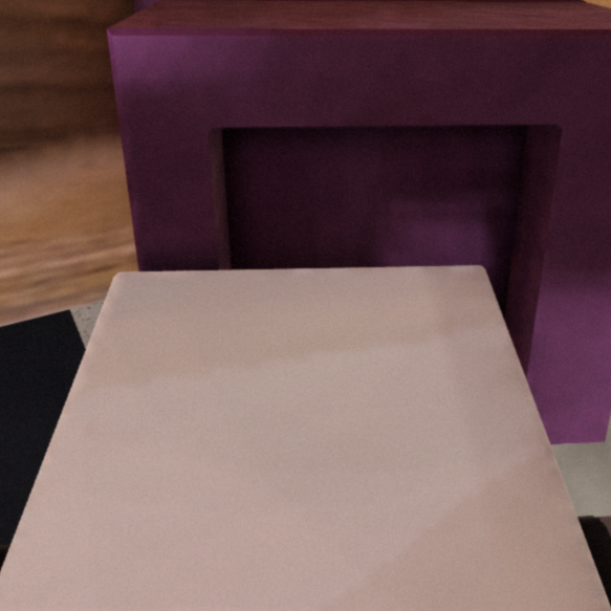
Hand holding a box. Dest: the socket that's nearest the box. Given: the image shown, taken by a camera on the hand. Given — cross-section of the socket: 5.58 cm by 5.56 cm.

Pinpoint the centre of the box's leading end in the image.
(305, 390)
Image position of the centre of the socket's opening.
(383, 282)
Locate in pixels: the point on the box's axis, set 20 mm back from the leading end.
(305, 506)
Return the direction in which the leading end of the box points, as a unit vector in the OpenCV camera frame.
[-0.07, -0.54, 0.84]
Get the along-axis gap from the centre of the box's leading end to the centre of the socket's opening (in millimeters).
10.4
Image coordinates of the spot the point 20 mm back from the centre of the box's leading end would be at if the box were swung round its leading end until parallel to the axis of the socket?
(306, 489)
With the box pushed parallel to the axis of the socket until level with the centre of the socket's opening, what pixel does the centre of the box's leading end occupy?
(305, 351)
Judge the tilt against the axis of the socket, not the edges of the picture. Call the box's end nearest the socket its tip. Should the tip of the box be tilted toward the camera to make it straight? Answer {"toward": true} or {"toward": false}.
{"toward": false}
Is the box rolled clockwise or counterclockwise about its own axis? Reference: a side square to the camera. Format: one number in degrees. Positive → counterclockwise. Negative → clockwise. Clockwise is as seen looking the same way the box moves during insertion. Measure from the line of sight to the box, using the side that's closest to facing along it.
1
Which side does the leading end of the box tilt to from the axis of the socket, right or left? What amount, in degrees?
1 degree right
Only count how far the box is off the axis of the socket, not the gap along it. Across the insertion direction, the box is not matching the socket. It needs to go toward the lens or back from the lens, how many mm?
Toward the lens, 12.4 mm.
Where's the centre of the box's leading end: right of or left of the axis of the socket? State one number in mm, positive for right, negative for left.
-15.0
